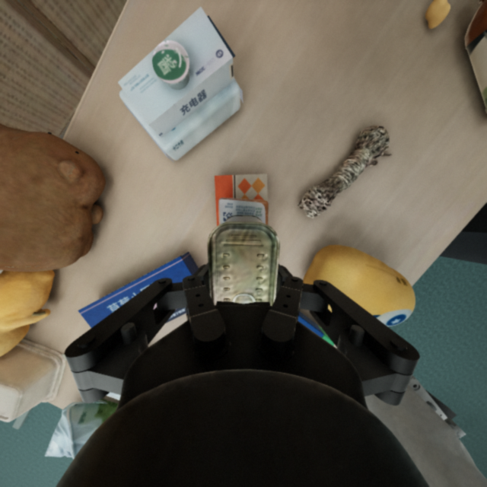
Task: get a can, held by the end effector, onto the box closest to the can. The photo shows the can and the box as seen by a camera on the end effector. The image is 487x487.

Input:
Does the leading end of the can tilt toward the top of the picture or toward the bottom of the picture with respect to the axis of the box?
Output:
Up
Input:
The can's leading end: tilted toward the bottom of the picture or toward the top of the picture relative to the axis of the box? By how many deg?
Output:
Up, 7°
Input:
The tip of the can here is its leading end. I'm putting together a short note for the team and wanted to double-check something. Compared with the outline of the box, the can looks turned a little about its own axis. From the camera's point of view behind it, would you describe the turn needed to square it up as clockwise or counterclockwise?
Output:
Counterclockwise
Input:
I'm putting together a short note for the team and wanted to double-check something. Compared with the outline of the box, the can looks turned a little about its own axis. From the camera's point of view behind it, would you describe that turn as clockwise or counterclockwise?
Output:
Clockwise
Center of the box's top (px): [243, 244]
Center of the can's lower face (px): [243, 251]
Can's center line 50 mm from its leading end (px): [243, 267]
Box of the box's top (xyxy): [212, 173, 269, 307]
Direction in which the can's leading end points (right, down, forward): [0.00, -0.27, 0.96]
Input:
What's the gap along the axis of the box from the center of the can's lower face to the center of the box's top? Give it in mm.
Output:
Unclear from nearly end-on: about 47 to 75 mm. A side view would help.
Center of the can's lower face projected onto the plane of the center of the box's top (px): [243, 244]
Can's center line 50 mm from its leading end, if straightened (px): [243, 261]
